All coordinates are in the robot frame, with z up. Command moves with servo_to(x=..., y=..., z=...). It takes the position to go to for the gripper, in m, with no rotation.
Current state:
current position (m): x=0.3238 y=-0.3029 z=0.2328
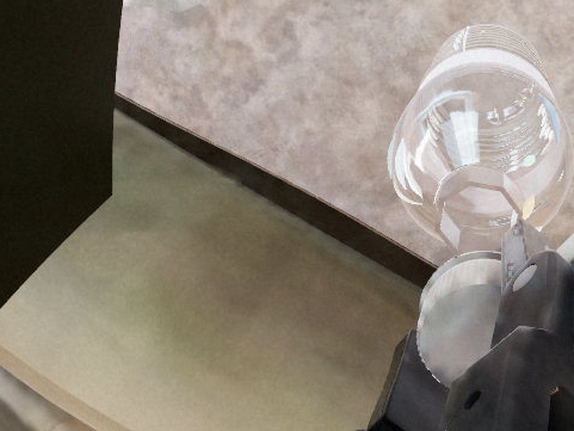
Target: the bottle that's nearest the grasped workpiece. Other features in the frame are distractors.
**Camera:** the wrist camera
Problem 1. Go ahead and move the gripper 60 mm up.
servo_to(x=0.3238, y=-0.3029, z=0.2928)
